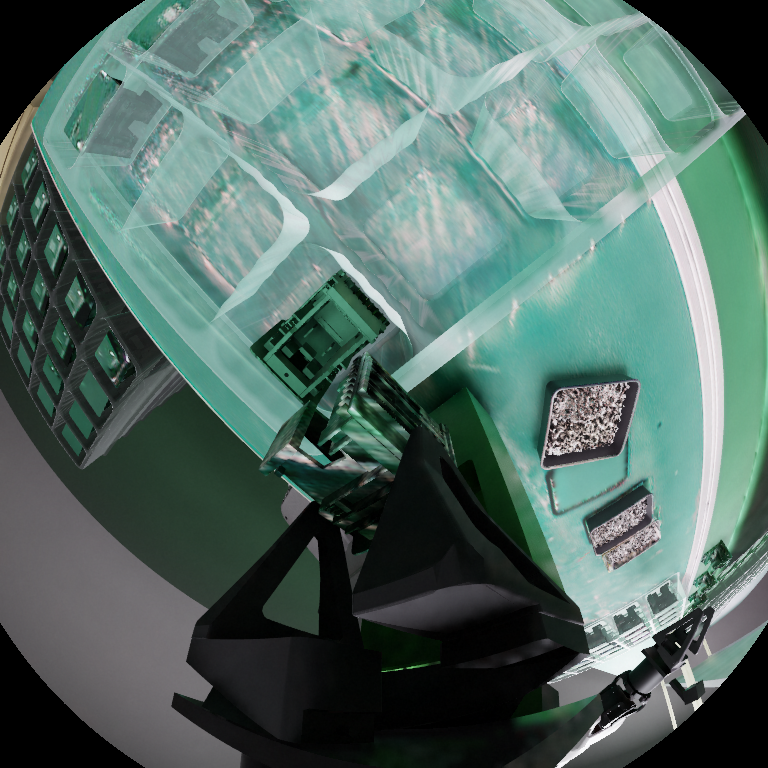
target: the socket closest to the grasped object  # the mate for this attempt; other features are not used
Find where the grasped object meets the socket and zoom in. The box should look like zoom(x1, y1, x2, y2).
zoom(290, 370, 600, 680)
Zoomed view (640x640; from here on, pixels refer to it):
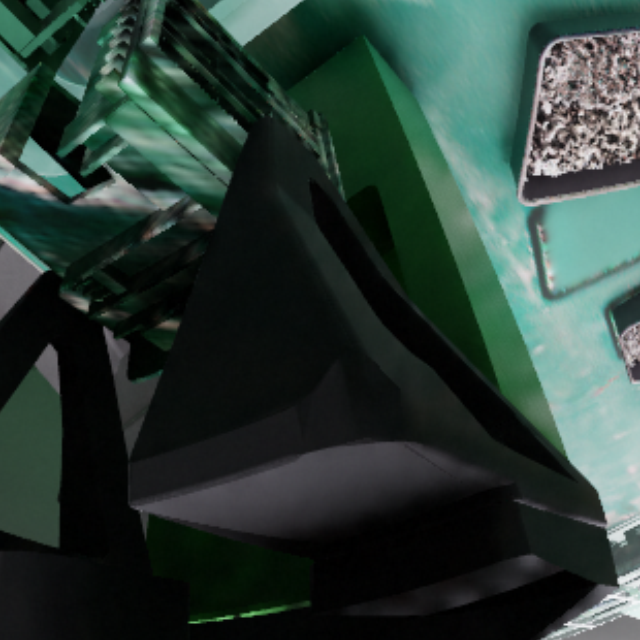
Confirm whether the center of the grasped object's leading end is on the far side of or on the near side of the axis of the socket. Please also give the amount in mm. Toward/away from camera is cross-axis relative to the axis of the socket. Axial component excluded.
far side, 0.6 mm
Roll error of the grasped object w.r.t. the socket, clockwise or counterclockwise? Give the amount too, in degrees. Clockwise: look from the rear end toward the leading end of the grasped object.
clockwise, 1.0°
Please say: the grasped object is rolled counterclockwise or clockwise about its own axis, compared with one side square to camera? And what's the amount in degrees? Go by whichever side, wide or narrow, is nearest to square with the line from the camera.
clockwise, 33.4°
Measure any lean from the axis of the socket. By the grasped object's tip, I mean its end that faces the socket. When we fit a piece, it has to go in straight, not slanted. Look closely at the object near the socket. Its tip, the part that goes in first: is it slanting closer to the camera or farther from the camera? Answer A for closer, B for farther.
B
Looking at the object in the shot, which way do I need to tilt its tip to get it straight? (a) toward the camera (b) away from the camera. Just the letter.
a
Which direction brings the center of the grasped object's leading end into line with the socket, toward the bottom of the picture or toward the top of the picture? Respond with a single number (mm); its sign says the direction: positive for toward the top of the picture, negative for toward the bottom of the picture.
-5.1
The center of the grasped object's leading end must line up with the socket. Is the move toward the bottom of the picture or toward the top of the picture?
down
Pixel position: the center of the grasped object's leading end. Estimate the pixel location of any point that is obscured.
(233, 251)
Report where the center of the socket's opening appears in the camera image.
(288, 322)
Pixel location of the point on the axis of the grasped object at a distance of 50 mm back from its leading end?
(66, 110)
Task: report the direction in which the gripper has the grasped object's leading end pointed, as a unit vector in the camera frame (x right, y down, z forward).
[0.67, 0.68, 0.31]
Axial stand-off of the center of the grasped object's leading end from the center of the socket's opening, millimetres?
25.0 mm
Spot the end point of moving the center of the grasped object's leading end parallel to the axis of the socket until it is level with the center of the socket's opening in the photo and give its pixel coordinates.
(300, 305)
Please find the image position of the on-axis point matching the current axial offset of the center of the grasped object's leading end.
(220, 269)
